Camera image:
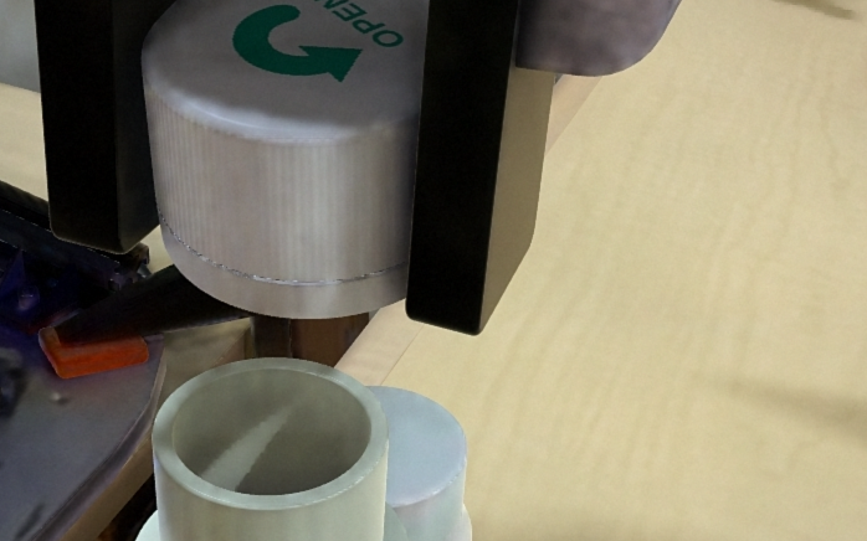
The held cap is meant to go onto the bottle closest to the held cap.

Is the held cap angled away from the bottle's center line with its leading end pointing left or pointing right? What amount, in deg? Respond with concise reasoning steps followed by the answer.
Leading end at (316, 216)
20 mm back along its center line: (307, 47)
If it were straight, that would be at (319, 33)
The difference has a component of 11.9 px left
At about 11.01 px/mm, that's 11.9 / 11.01 = 1.1 mm
Its top leans asin(1.1 / 20) = 3° that way, so its leading end points right
So: 3° right
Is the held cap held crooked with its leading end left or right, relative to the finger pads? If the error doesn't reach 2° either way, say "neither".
neither
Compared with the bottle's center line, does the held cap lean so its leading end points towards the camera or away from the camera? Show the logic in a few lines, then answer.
If it were straight, the held cap would be seen about 58° from end-on
It's seen about 51° from end-on
Its top leans 58 - 51 = 7° towards the camera, so its leading end points away from the camera
So: Away
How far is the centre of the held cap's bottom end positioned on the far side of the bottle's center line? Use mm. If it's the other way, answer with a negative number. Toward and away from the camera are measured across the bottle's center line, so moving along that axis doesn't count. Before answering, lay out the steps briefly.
Leading end at (316, 216), bottle at (272, 426)
Gap along the axis ≈ 23.7 mm
Pushed straight on, it lands at (314, 396)
Its miss has a component of 29.5 px away from the camera
Scale that way ≈ 5.82 px/mm
Offset = 29.5 / 5.82 = 5.1 mm
So: 5.1
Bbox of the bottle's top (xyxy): [151, 356, 389, 507]
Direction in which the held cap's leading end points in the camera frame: [-0.08, 0.72, 0.69]
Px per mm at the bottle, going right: 9.4
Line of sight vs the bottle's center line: 49°
